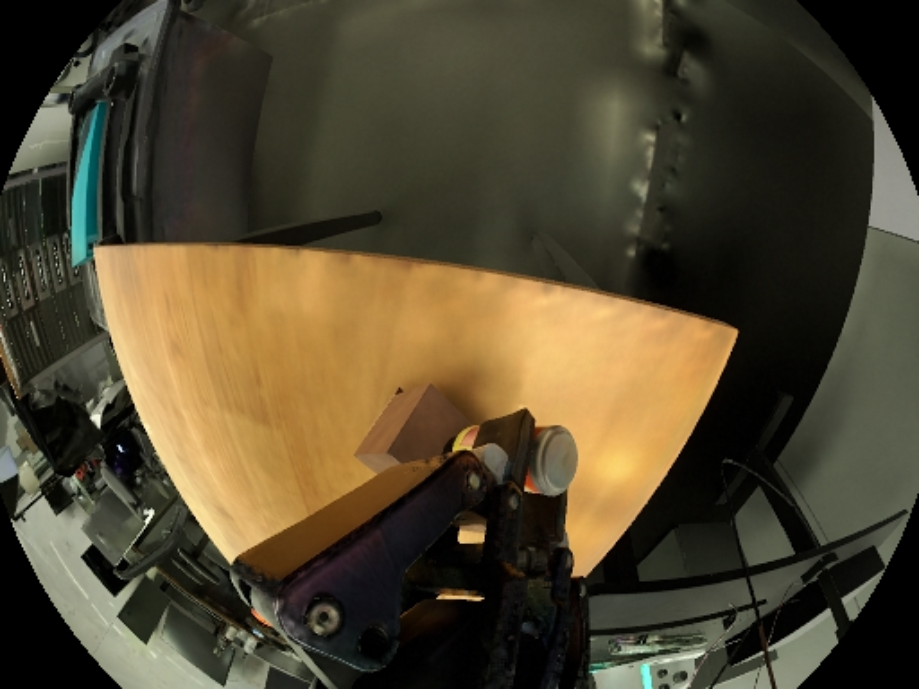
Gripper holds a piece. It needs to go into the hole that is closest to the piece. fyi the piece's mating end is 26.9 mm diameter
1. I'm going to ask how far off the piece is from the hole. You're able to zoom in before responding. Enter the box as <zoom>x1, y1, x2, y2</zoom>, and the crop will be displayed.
<zoom>390, 330, 640, 580</zoom>
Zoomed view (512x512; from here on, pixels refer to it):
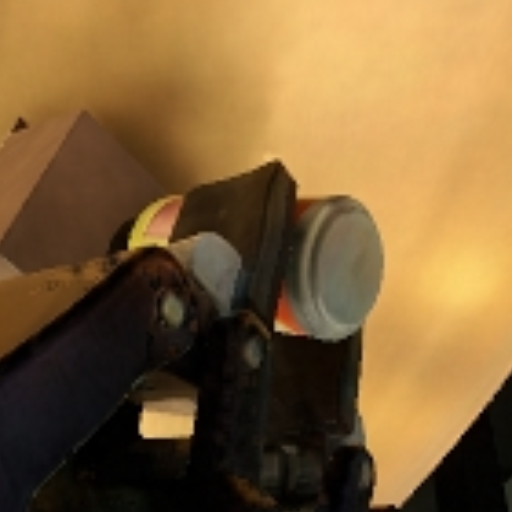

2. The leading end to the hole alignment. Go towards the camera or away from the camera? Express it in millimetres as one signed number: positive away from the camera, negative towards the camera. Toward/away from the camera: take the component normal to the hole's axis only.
3.6

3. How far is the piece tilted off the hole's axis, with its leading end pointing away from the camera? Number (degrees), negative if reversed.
4

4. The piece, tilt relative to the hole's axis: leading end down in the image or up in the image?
up

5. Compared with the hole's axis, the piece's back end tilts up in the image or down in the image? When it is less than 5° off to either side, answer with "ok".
down
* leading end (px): [170, 253]
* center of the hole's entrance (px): [150, 270]
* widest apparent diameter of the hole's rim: 112 px
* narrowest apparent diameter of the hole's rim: 84 px
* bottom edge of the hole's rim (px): [155, 326]
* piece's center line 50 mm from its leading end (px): [350, 268]
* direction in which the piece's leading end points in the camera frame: [-0.62, 0.17, 0.76]
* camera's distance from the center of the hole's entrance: 17.2 cm
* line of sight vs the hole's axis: 43°
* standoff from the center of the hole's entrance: 11.4 mm
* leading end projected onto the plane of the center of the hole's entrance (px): [138, 256]
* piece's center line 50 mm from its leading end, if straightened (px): [356, 228]
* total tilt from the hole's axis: 9°
